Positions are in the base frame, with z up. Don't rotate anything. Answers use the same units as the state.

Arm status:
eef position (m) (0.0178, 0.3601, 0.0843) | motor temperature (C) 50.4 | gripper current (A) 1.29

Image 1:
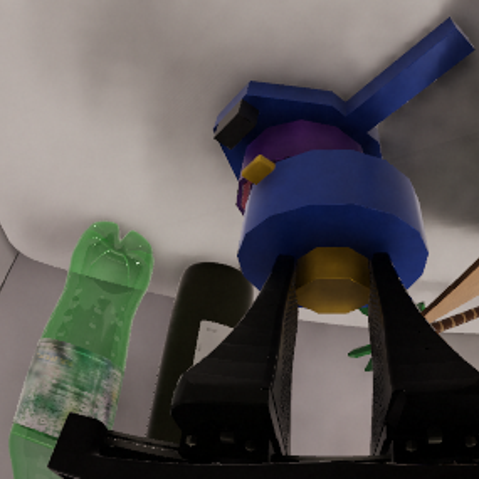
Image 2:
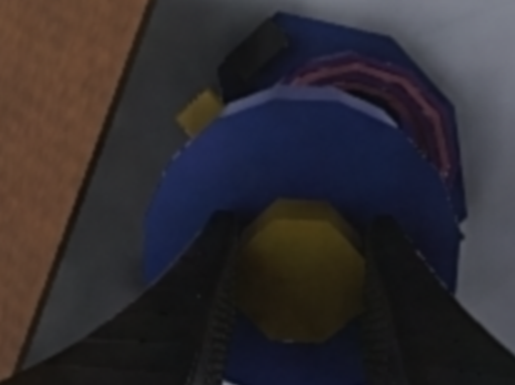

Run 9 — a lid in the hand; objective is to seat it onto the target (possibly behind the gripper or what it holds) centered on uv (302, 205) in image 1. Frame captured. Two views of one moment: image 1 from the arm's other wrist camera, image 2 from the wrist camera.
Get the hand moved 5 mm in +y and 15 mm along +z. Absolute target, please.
(0.0178, 0.3651, 0.0993)
